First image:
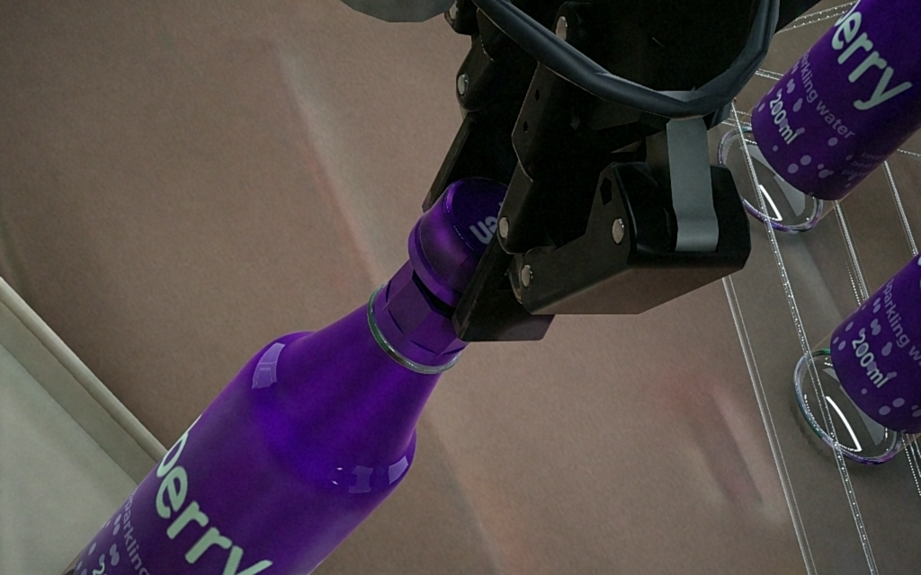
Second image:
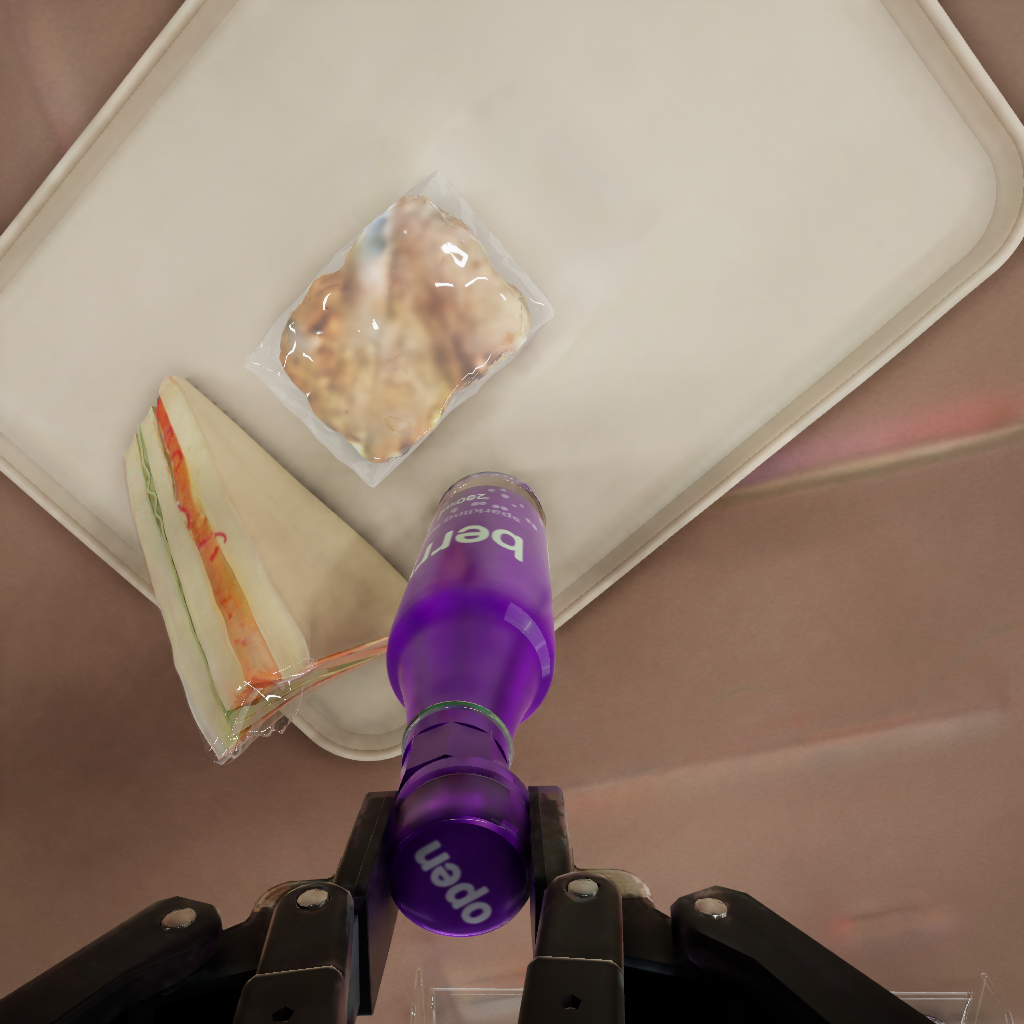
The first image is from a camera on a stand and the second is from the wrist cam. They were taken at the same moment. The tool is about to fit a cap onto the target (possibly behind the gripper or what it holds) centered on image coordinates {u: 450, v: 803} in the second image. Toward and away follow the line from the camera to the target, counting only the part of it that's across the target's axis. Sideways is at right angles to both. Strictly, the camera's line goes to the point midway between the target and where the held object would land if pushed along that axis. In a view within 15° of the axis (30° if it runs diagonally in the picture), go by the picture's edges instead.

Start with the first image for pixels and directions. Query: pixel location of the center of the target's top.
(454, 284)
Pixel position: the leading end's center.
(462, 264)
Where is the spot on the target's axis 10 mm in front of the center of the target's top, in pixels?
(476, 261)
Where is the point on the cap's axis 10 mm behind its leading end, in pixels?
(482, 239)
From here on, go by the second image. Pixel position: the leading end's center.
(464, 818)
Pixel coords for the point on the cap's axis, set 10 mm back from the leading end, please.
(461, 852)
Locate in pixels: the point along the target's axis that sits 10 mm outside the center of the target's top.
(445, 837)
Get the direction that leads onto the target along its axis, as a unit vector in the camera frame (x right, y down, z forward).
[0.02, -0.31, 0.95]
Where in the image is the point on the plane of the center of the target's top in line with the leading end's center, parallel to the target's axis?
(466, 805)
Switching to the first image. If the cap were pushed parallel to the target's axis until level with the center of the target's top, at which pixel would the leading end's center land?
(453, 273)
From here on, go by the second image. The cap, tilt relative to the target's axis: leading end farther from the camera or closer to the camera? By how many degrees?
2.8 degrees farther
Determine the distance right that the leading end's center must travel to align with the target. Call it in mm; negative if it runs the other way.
-3
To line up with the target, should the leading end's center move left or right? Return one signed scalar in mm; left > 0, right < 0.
3
